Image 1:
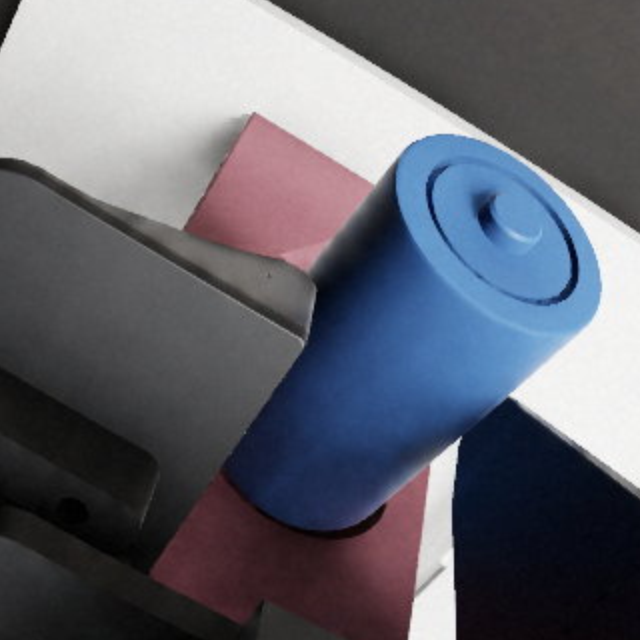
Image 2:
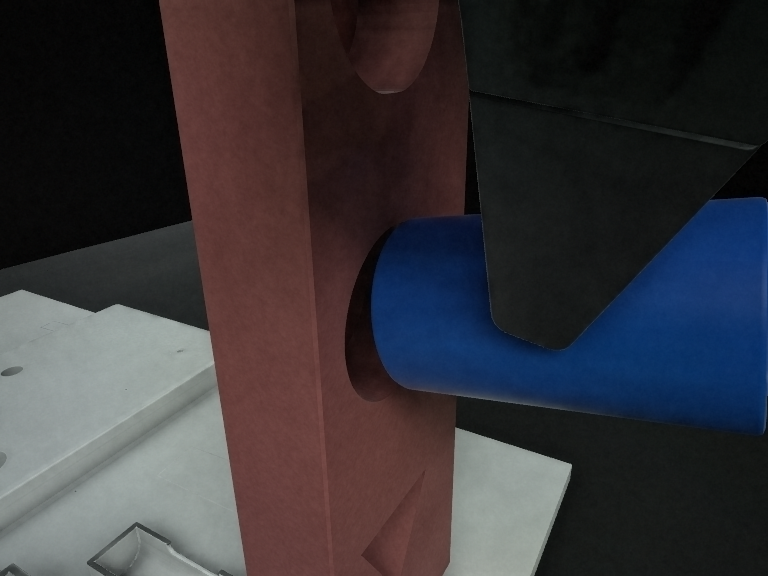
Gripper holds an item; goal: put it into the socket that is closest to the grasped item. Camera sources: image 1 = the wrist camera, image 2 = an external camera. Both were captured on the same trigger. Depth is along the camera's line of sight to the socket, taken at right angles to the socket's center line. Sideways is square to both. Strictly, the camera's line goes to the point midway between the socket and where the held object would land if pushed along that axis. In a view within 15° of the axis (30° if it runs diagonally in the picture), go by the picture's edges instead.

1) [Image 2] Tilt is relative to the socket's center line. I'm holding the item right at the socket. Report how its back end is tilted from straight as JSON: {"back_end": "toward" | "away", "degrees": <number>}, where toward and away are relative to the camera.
{"back_end": "toward", "degrees": 6}

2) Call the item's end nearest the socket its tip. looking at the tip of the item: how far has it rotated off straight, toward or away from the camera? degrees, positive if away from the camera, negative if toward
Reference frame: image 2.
+6°

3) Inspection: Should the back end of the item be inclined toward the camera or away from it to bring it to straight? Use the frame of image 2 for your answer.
The back end should be inclined 6° away from the camera.

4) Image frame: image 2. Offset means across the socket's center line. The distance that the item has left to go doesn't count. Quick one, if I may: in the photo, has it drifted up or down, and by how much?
Up, 2.8 mm

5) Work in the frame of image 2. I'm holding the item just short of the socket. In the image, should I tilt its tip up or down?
Up

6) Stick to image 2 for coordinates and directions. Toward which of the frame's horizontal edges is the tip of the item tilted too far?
Toward the bottom edge

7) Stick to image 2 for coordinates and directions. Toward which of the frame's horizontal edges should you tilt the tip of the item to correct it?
Toward the top edge
